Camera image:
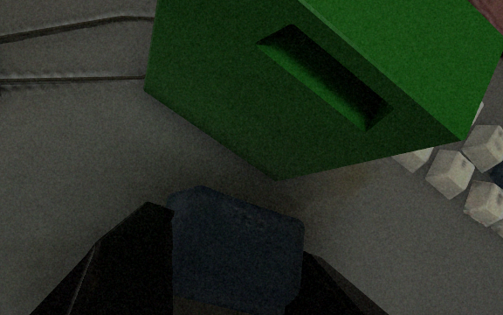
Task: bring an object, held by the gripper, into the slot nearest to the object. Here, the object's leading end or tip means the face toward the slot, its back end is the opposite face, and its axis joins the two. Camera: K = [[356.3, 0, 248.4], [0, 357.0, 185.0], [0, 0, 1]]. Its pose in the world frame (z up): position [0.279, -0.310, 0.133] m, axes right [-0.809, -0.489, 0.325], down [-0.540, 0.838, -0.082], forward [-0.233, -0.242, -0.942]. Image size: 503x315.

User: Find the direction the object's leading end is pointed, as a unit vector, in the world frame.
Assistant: [0.23, -0.92, -0.32]
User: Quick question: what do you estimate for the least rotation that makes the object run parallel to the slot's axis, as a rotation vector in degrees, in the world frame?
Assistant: [-19, 0, -14]
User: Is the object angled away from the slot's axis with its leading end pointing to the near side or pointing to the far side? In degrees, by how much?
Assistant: Far side, 15°
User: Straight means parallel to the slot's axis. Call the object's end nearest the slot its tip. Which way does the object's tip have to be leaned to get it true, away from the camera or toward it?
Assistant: Toward
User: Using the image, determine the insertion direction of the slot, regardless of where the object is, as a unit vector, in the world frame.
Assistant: [0.00, -1.00, 0.00]
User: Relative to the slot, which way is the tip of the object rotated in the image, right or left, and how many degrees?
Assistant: Left, 18 degrees
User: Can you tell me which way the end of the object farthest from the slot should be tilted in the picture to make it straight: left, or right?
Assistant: Left
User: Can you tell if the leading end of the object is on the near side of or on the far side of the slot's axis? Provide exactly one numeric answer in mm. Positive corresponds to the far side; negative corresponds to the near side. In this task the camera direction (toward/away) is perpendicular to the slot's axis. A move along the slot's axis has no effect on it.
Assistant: 6.4
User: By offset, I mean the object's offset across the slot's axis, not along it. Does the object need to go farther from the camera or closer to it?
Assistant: Closer to the camera, by 6.4 mm.
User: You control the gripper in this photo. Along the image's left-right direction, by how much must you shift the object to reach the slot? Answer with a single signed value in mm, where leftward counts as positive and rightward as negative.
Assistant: -1.7 mm
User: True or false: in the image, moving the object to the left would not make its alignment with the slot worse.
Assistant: False
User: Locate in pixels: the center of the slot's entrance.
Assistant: (327,80)
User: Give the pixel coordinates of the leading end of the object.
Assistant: (244,207)
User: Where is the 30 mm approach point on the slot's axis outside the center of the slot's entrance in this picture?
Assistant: (252,212)
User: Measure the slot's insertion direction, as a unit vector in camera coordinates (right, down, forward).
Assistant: [0.49, -0.84, 0.24]
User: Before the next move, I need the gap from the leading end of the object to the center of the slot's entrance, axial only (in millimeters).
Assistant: 28.7 mm
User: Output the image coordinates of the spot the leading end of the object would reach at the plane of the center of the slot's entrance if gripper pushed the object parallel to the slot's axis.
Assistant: (311,91)
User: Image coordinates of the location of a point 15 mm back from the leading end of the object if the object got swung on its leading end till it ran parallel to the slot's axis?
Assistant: (204,277)
